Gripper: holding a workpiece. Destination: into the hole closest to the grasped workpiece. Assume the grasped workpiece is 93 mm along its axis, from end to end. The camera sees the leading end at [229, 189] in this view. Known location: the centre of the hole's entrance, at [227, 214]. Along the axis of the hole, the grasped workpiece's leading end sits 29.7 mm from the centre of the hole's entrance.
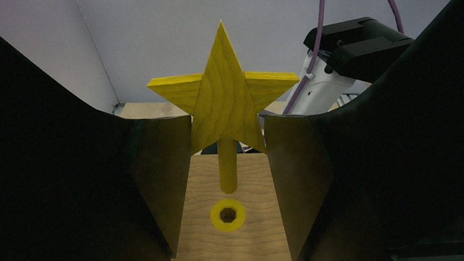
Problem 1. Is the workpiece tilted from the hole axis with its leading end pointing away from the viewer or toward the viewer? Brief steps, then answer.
If it were straight, the workpiece would be seen about 33° from end-on
It's seen about 47° from end-on
Its tail end leans 47 - 33 = 14° away from the viewer, so its leading end points toward the viewer
Answer: toward
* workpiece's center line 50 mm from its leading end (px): [225, 114]
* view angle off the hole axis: 27°
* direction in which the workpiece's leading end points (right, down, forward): [0.03, 0.87, 0.50]
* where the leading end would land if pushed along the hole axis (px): [230, 213]
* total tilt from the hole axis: 14°
